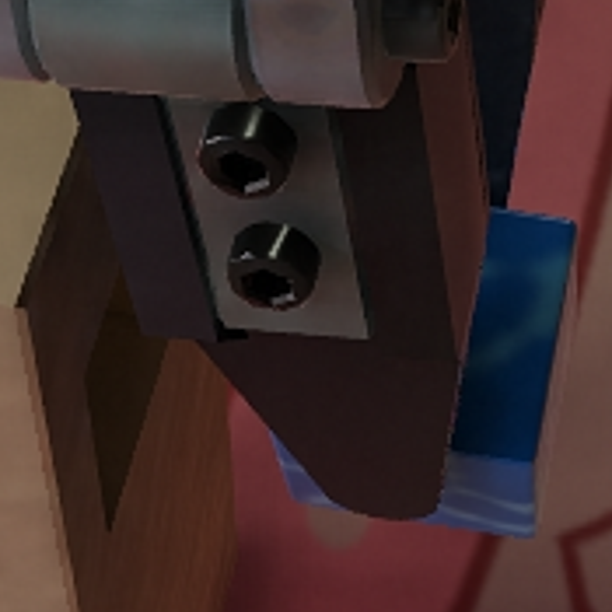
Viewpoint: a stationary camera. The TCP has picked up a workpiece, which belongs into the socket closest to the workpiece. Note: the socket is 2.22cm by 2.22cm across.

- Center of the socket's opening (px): (133, 345)
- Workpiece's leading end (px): (302, 344)
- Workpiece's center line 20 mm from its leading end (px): (557, 384)
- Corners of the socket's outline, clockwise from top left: (158, 148), (175, 320), (107, 538), (83, 375)
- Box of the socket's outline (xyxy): [83, 148, 175, 538]
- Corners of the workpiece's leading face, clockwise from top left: (316, 174), (337, 275), (288, 505), (261, 423)
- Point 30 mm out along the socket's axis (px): (510, 406)
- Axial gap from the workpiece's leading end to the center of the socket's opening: 0.0136 m
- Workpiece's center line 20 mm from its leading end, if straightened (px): (557, 385)
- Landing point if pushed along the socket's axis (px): (127, 316)
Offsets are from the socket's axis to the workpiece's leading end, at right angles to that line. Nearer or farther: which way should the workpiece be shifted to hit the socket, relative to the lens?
Farther
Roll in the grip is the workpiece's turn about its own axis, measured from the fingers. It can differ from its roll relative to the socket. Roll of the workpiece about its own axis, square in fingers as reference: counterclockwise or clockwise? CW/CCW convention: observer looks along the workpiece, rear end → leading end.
Counterclockwise
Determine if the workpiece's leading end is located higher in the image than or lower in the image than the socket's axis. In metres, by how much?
Higher, 0.0022 m
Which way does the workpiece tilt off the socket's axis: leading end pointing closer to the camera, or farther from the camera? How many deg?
Farther, 1.0°
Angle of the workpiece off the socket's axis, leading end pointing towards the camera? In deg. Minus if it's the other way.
-1.0
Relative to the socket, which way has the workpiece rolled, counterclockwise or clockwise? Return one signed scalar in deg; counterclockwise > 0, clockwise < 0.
+16.1
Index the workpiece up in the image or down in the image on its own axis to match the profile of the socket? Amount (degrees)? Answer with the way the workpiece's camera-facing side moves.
Up, 16.1°
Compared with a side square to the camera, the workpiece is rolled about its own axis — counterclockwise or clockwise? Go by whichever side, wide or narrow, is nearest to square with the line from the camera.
Clockwise
